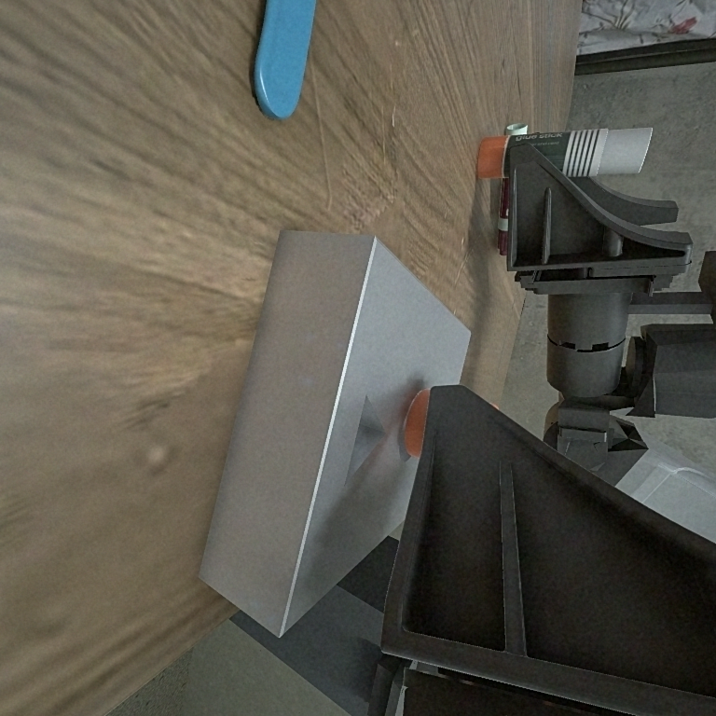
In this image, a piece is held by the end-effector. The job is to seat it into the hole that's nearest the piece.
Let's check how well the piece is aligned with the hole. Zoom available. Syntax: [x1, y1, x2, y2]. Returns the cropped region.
[330, 330, 500, 500]
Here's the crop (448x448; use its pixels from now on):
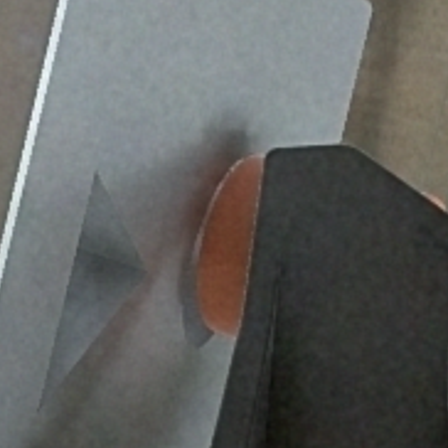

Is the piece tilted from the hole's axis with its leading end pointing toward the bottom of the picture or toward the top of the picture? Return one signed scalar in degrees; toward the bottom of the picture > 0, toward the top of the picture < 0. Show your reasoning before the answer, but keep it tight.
Leading end at x=240, y=242
10 mm back along its center line: x=303, y=261
If it were straight, that would be at x=306, y=262
The difference has a component of 0.9 px toward the top of the picture
At about 6.99 px/mm, that's 0.9 / 6.99 = 0.1 mm
Its tail end leans asin(0.1 / 10) = 1° that way, so its leading end points toward the bottom of the picture
Answer: +1

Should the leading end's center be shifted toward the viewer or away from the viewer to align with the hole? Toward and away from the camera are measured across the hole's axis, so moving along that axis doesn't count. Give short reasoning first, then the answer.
Leading end at x=240, y=242, hole at x=223, y=253
Gap along the axis ≈ 4.5 mm
Pushed straight in, it lands at x=212, y=233
Its miss has a component of 15.4 px toward the viewer
Scale that way ≈ 1.81 px/mm
Offset = 15.4 / 1.81 = 8.5 mm
Answer: away

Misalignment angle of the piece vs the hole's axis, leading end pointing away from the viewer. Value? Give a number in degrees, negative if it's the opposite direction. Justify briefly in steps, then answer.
If it were straight, the piece would be seen about 75° from end-on
It's seen about 68° from end-on
Its tail end leans 75 - 68 = 7° toward the viewer, so its leading end points away from the viewer
Answer: +7
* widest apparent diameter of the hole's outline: 197 px
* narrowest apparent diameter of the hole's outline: 53 px
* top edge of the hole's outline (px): x=249, y=159
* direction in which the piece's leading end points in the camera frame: [-0.81, -0.17, 0.57]
